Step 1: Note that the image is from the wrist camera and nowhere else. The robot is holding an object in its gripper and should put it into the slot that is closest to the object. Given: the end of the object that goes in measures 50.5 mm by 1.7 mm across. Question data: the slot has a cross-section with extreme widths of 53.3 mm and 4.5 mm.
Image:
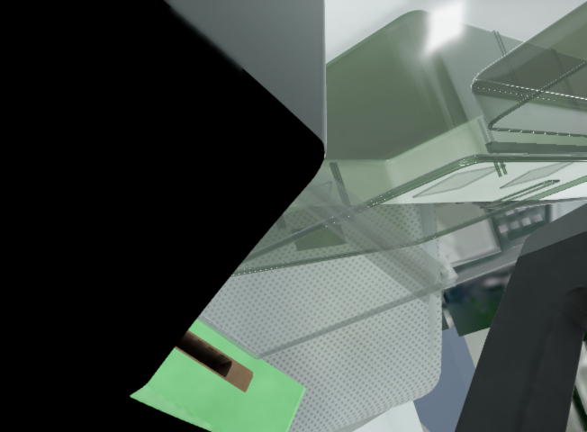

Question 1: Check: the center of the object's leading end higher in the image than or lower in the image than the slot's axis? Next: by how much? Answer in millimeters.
0.3 mm lower

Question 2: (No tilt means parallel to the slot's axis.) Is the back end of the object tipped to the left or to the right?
right

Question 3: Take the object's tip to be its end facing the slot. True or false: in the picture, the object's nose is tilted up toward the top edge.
False

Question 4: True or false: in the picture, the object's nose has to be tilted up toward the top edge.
True

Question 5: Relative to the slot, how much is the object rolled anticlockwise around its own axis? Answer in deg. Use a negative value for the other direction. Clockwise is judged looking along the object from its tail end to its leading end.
0
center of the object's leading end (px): [165, 294]
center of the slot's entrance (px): [137, 310]
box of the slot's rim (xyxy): [32, 239, 232, 377]
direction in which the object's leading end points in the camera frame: [-0.52, 0.36, 0.78]
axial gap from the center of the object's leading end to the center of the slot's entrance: 19.3 mm
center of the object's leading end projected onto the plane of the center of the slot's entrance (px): [137, 312]
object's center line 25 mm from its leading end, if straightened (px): [213, 264]
